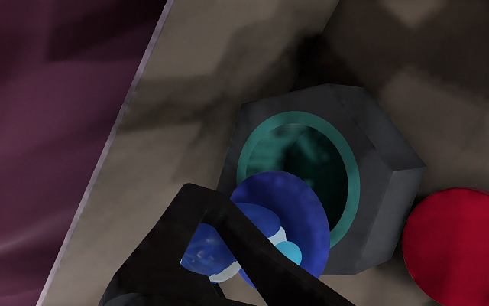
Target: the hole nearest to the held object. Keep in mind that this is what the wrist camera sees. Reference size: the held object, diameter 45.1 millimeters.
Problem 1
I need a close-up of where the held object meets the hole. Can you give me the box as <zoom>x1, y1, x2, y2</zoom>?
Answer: <zoom>160, 46, 420, 306</zoom>
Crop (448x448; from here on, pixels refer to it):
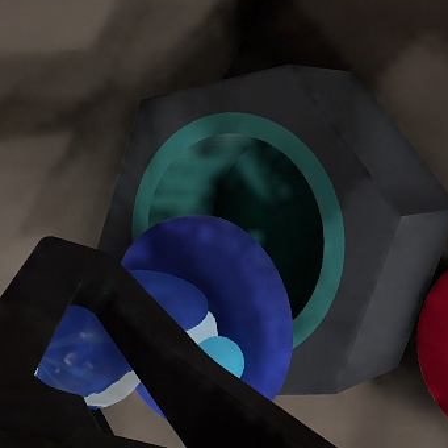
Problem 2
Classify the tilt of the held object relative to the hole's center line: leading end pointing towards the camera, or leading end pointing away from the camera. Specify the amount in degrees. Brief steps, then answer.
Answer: If it were straight, the held object would be seen about 35° from end-on
It's seen about 40° from end-on
Its rear end leans 40 - 35 = 5° away from the camera, so its leading end points towards the camera
Answer: towards, 5 deg
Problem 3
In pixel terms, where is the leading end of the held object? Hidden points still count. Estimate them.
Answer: [205, 320]
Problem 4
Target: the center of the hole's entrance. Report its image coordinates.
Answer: [230, 238]
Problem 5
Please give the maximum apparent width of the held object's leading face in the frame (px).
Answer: 215 px
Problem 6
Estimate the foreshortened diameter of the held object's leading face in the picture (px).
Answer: 161 px
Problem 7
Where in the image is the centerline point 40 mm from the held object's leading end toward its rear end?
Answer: [68, 352]
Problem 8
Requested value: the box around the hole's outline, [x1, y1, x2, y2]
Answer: [147, 133, 323, 341]
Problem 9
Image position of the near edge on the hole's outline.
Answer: [321, 217]
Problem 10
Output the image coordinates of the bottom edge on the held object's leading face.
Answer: [226, 427]
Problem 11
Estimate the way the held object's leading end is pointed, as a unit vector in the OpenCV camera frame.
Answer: [0.67, -0.05, 0.74]
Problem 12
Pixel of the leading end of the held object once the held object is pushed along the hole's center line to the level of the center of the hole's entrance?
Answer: [240, 311]
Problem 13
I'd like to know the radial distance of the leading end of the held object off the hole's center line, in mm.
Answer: 16.6 mm
